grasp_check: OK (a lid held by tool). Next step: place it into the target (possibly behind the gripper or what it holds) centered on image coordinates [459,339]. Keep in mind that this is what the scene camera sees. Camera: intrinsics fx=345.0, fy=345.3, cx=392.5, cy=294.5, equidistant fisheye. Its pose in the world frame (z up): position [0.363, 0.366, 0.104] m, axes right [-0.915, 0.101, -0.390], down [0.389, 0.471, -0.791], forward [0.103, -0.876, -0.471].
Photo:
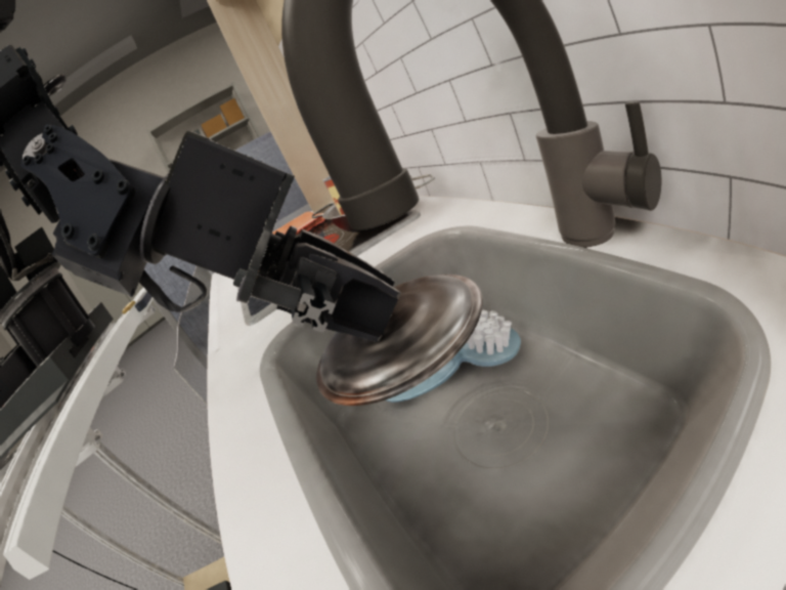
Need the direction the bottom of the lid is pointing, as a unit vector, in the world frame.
[-0.11, 0.08, -0.99]
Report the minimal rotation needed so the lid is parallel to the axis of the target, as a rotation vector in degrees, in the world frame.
[-5, -6, 0]
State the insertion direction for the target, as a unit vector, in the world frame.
[0.00, 0.00, -1.00]
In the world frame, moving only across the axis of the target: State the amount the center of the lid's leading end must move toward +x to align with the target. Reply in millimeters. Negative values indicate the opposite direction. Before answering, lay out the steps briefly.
Move to the right ≈ 25.8 mm, along [-1.00, -0.08, 0.00]
Move away from the viewer ≈ -18.1 mm, along [0.08, -1.00, 0.00]
x: 25.8 × -1.0 + -18.1 × 0.08 = -27.2 mm
=> -27.2
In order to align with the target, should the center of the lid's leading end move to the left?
no
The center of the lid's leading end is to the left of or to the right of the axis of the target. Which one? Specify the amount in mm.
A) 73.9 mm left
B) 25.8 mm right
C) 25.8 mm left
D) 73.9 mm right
C
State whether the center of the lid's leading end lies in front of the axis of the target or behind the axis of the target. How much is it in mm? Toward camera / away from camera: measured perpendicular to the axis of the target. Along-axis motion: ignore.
behind, 18.1 mm
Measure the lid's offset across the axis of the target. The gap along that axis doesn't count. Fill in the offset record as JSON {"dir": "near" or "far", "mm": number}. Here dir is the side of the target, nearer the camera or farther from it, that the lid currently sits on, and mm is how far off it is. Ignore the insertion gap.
{"dir": "far", "mm": 18.1}
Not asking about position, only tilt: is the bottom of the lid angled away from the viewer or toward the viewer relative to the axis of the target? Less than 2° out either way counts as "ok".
toward
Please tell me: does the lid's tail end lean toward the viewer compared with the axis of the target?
no
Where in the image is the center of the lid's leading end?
(394, 332)
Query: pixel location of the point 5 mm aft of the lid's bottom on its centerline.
(389, 325)
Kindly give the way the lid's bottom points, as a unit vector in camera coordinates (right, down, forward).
[0.49, 0.78, 0.38]
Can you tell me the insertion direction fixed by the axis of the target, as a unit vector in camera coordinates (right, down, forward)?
[0.39, 0.79, 0.47]
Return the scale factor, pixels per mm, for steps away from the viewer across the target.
1.4
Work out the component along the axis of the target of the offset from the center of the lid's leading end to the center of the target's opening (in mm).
6.2 mm
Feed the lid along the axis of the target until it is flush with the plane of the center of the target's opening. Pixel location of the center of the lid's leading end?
(399, 342)
